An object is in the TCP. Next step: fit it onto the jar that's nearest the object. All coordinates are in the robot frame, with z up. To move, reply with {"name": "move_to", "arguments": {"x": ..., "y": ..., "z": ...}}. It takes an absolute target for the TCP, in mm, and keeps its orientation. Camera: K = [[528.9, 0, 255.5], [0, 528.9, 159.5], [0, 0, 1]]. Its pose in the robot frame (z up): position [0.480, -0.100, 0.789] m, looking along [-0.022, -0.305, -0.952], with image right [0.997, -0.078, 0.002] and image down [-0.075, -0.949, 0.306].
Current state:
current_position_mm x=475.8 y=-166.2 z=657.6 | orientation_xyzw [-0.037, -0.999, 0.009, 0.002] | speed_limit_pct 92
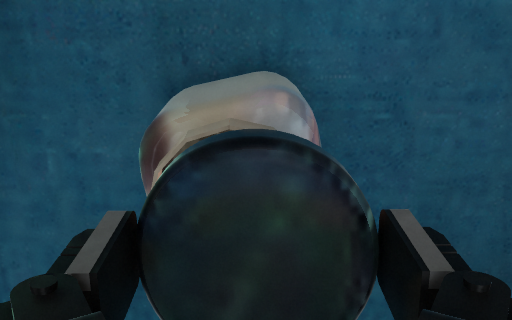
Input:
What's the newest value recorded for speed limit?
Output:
92%

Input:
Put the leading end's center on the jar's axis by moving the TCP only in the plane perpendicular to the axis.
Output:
{"name": "move_to", "arguments": {"x": 467.7, "y": -170.4, "z": 657.6}}
